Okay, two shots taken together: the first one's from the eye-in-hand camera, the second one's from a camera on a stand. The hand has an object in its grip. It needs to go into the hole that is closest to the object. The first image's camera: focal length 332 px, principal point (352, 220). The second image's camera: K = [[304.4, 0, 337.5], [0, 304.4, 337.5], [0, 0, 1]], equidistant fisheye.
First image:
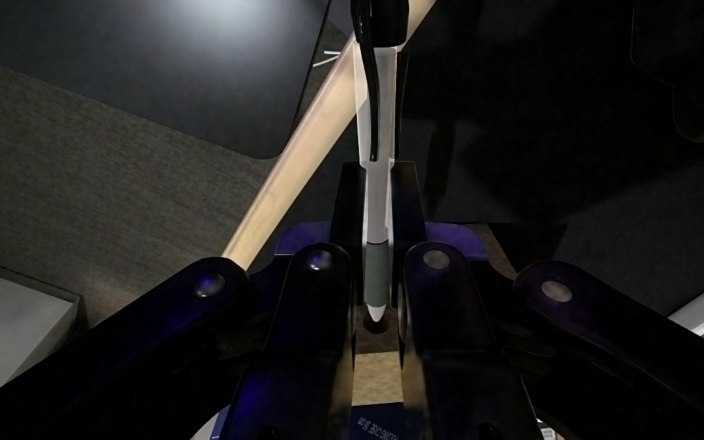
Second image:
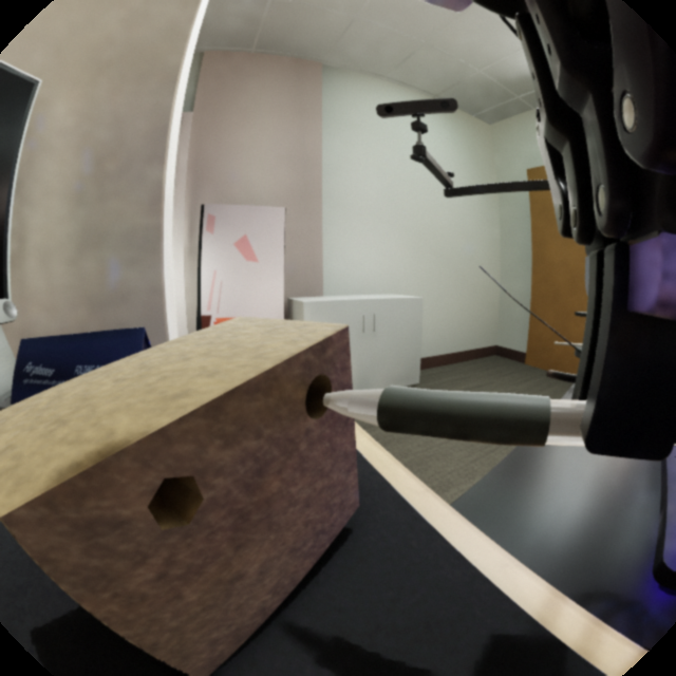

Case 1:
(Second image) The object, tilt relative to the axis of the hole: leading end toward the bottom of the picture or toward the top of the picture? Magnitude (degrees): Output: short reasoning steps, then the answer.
Leading end at (326, 399)
50 mm back along its center line: (524, 420)
If it were straight, that would be at (521, 436)
The difference has a component of 15.4 px toward the top of the picture
At about 4.63 px/mm, that's 15.4 / 4.63 = 3.3 mm
Its rear end leans asin(3.3 / 50) = 4° that way, so its leading end points toward the bottom of the picture
=> 4° down
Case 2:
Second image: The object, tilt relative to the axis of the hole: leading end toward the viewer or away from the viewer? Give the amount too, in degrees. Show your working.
If it were straight, the object would be seen about 59° from end-on
It's seen about 58° from end-on
Its rear end leans 59 - 58 = 1° toward the viewer, so its leading end points away from the viewer
=> 1° away
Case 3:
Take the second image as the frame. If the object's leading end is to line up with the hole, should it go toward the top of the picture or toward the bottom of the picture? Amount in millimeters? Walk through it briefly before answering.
Leading end at (326, 399), hole at (319, 397)
Gap along the axis ≈ 2.4 mm
Pushed straight in, it lands at (319, 398)
Its miss has a component of 1.0 px toward the bottom of the picture
Scale that way ≈ 3.64 px/mm
Offset = 1.0 / 3.64 = 0.3 mm
=> 0.3 mm up
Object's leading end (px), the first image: (376, 318)
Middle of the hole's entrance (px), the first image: (376, 321)
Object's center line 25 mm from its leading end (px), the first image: (376, 285)
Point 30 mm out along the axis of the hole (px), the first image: (376, 278)
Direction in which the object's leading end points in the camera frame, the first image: [0.05, 0.73, 0.68]
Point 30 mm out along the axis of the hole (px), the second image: (427, 419)
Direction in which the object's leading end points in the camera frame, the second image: [-0.85, -0.02, 0.52]
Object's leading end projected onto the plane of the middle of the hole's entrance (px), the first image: (376, 321)
